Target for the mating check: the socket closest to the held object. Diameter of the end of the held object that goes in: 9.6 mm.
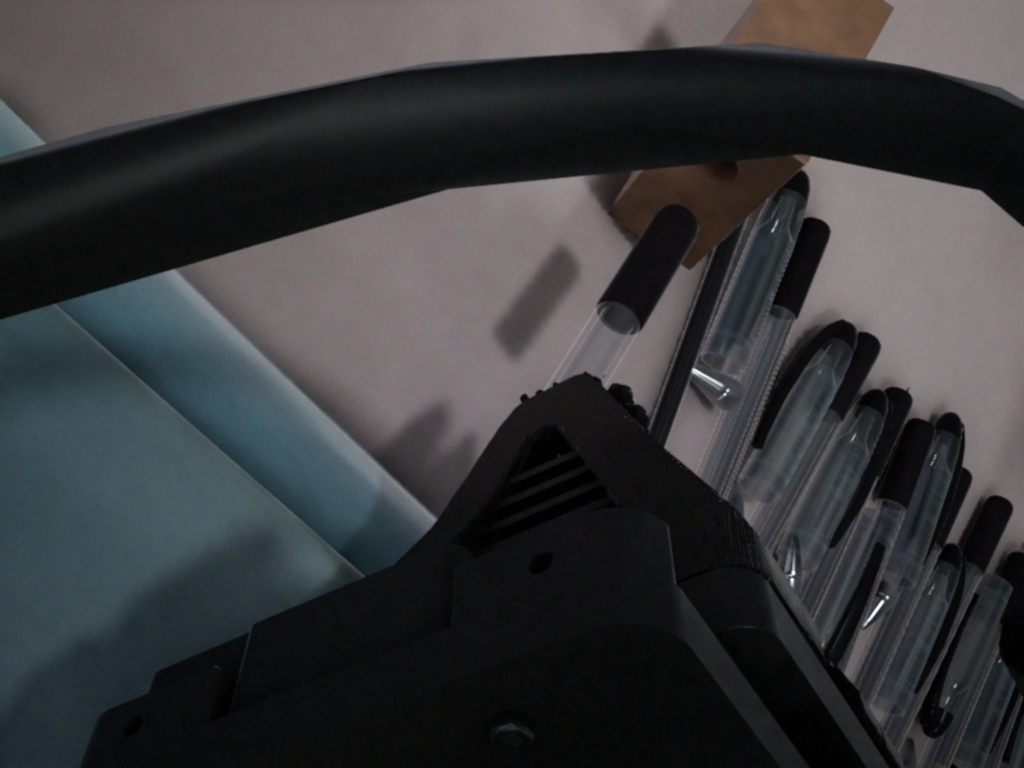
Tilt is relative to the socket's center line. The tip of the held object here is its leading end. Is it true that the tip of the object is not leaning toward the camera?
Yes

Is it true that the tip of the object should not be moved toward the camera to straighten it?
No

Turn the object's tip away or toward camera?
toward
